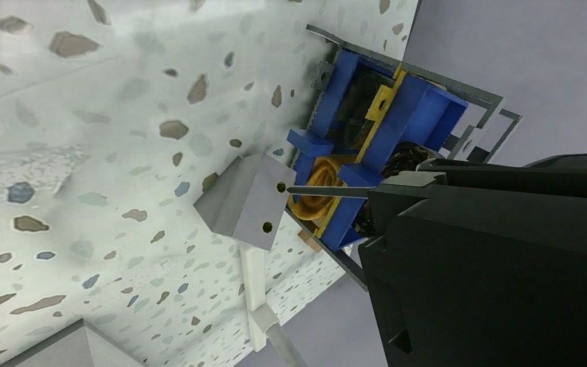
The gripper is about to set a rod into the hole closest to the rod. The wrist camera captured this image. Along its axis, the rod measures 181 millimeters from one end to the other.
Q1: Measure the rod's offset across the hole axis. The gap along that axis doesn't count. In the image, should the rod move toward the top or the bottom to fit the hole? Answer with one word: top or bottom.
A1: top
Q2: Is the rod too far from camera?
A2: No
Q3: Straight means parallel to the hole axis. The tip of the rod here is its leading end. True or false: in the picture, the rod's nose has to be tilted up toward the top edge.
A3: False
